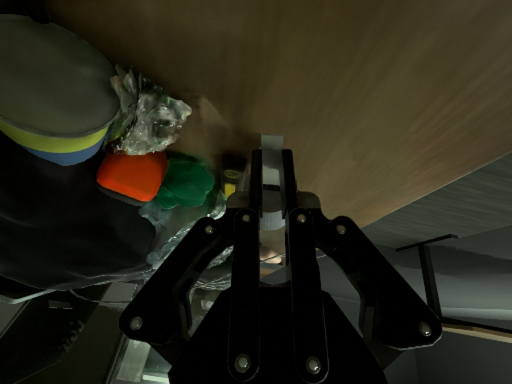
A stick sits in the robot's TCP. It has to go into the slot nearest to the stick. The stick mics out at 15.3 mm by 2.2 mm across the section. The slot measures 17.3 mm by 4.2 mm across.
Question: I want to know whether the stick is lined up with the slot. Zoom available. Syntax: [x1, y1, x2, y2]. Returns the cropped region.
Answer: [220, 110, 320, 210]
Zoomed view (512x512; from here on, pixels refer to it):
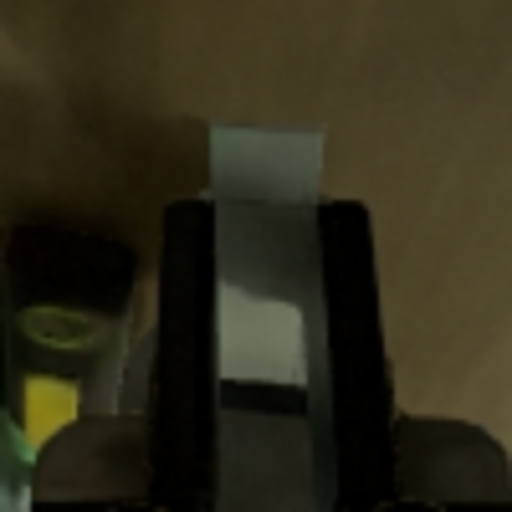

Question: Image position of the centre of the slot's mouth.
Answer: (255, 399)

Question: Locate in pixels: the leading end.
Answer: (254, 376)

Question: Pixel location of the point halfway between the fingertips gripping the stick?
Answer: (261, 245)

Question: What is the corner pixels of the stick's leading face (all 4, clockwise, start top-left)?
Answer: (203, 366), (306, 372), (306, 385), (202, 379)

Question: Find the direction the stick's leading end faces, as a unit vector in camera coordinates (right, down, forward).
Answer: [0.03, 0.44, 0.90]

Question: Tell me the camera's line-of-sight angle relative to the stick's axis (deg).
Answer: 28°

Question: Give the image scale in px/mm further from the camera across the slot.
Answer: 5.8

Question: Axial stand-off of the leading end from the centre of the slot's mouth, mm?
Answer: 3.7 mm

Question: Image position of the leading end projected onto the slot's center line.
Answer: (256, 387)

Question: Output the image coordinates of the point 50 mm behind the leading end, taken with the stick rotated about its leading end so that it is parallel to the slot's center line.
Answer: (259, 150)

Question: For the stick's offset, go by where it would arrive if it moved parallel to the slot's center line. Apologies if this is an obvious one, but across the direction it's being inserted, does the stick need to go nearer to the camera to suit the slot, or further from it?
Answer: nearer

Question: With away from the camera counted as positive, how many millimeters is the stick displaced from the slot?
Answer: 1.9 mm

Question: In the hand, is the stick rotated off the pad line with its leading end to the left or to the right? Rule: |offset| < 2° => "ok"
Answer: ok

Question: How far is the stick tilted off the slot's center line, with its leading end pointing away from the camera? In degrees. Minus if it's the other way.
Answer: 2
